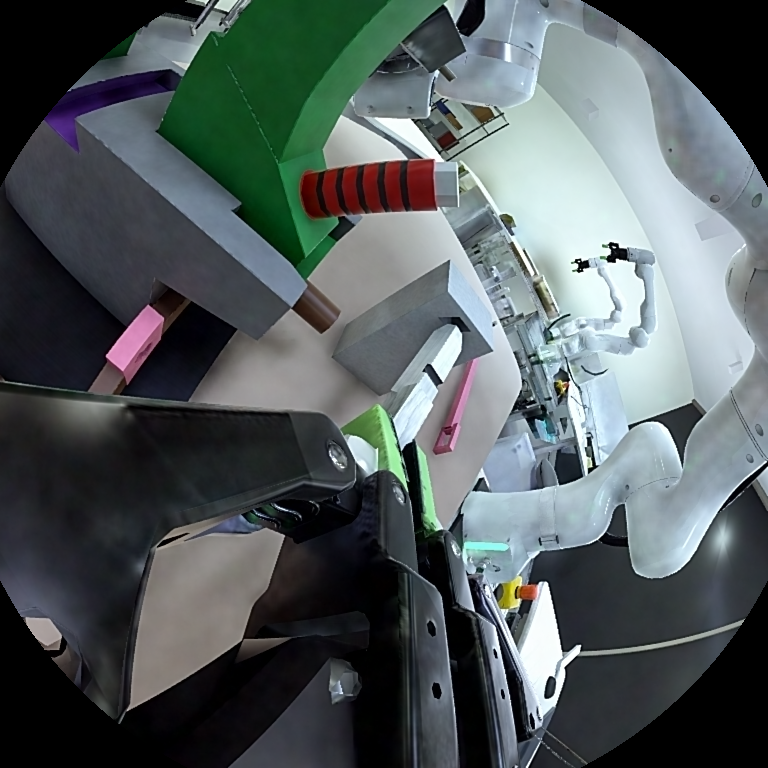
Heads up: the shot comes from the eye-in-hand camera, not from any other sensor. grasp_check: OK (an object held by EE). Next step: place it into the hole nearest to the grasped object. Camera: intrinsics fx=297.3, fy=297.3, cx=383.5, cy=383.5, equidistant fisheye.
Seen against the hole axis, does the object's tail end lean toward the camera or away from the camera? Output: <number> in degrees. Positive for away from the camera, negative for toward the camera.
-8
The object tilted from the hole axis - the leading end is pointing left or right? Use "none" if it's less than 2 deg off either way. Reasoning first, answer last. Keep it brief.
Leading end at [455, 329]
50 mm back along its center line: [416, 388]
If it were straight, that would be at [449, 405]
The difference has a component of 33.3 px left
At about 2.35 px/mm, that's 33.3 / 2.35 = 14.2 mm
Its tail end leans asin(14.2 / 50) = 16° that way, so its leading end points right
So: right
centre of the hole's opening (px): [454, 324]
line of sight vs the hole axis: 39 deg
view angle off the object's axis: 36 deg
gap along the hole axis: 3.4 mm
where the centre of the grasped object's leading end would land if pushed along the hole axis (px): [455, 325]
